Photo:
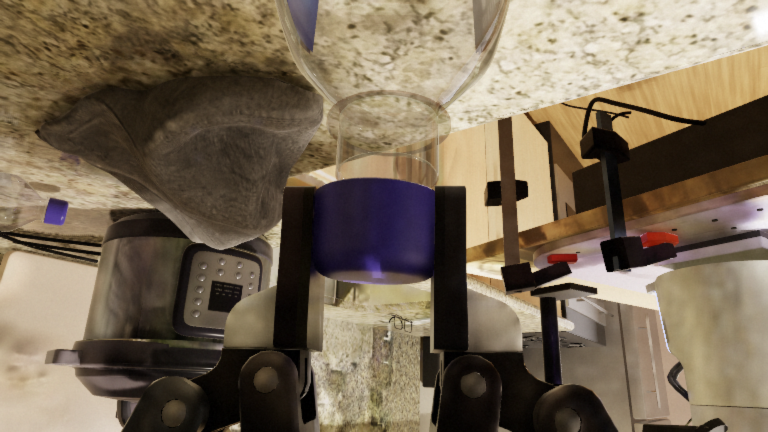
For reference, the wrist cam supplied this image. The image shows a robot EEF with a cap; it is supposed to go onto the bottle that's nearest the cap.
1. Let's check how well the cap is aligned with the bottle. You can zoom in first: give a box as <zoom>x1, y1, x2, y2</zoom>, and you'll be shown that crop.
<zoom>280, 50, 510, 280</zoom>
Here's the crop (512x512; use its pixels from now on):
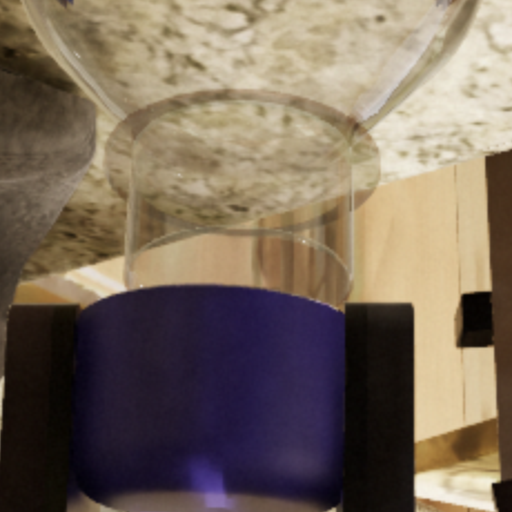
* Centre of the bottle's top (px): (237, 285)
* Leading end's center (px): (218, 328)
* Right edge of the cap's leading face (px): (359, 334)
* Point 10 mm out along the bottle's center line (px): (234, 371)
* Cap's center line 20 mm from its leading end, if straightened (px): (212, 505)
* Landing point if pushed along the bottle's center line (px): (220, 293)
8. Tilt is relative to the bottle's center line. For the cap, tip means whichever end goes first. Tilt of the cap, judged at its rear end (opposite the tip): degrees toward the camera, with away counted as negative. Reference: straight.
-4°
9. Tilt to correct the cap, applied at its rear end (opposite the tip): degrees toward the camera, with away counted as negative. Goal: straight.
4°
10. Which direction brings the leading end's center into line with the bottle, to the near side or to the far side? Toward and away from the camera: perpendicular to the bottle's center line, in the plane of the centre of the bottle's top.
Near side
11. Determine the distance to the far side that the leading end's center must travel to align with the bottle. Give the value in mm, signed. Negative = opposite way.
-2.5
